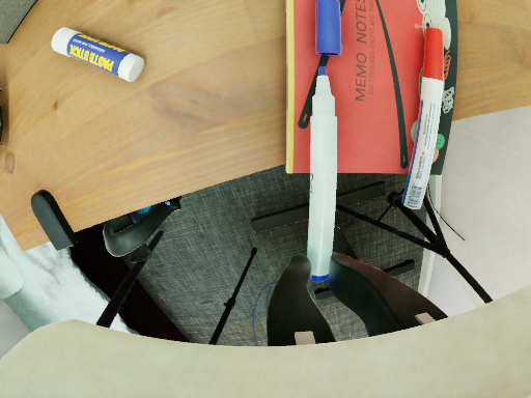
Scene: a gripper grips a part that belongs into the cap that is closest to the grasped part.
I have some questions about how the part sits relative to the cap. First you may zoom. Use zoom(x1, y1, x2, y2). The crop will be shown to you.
zoom(240, 10, 350, 120)
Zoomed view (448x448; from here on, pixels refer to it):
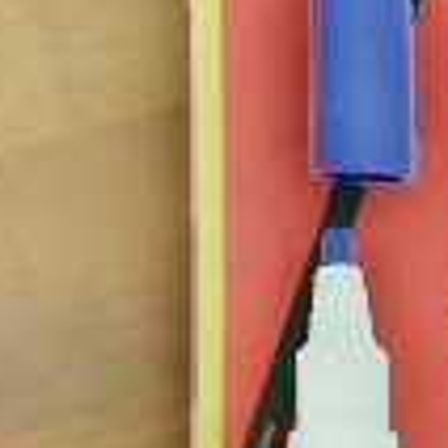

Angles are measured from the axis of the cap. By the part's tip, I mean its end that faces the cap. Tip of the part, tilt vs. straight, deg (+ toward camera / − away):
-14°

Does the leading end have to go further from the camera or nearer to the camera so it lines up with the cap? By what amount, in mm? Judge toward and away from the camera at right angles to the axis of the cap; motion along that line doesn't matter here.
Hard to tell from this view: somewhere between 6.0 mm nearer and 13.0 mm further. I'd look again from closer, or from another side.

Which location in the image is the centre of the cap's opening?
(363, 177)

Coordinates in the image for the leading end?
(337, 231)

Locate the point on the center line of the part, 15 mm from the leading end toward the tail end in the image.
(340, 333)

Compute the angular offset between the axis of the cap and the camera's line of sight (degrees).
82

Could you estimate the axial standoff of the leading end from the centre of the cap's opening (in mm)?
9.2

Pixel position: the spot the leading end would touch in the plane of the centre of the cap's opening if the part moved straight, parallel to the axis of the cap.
(337, 167)
